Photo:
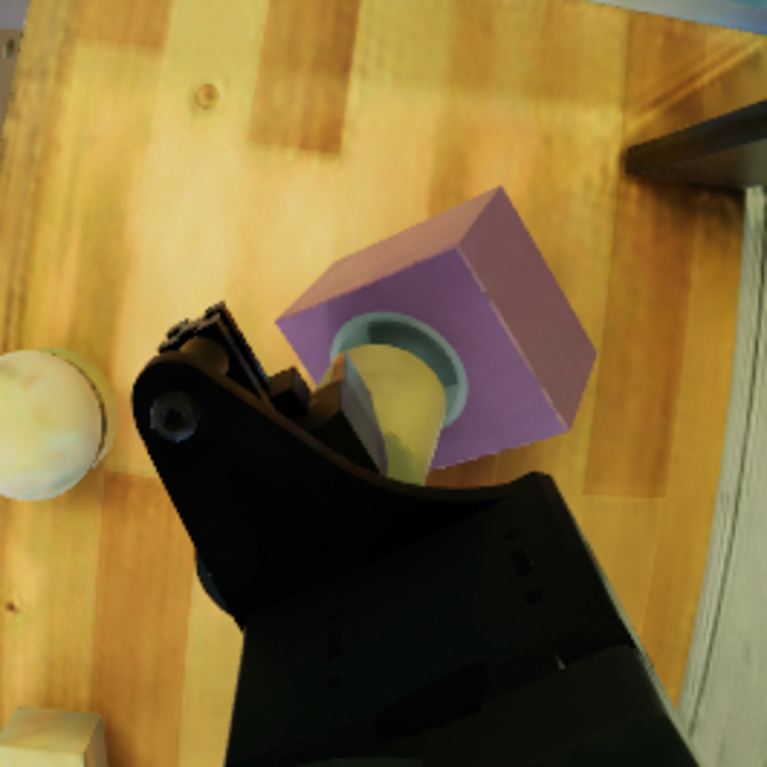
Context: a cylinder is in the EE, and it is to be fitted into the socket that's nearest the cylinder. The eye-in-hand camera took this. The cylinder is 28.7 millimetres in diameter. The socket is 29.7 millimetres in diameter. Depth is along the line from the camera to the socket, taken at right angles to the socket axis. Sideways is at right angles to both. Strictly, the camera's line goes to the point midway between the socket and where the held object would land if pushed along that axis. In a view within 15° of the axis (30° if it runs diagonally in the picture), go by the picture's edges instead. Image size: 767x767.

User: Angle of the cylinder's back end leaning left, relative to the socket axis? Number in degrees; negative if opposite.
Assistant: -7
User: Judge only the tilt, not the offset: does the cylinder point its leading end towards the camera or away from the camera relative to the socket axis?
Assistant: Away
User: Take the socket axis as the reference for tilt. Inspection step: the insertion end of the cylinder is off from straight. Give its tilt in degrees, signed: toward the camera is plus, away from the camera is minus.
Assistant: -9°
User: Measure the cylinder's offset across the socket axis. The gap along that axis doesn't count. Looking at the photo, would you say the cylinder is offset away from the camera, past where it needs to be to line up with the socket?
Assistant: Yes
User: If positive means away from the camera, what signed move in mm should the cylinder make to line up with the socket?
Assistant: -2.3 mm
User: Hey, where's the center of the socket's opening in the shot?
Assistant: (397, 375)
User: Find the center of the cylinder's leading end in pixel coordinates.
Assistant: (383, 399)
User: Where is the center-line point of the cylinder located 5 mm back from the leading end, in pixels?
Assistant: (378, 411)
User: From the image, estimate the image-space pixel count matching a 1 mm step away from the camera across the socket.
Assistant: 3.3
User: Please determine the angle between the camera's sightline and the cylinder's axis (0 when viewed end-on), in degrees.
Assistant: 35 degrees
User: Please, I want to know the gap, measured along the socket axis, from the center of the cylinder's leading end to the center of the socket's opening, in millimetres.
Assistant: 7.1 mm
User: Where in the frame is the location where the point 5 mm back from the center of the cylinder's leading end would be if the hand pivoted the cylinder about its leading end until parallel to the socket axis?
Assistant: (374, 412)
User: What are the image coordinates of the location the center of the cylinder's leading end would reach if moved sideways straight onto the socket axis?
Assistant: (385, 392)
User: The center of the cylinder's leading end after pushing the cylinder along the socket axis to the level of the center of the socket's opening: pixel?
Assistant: (394, 382)
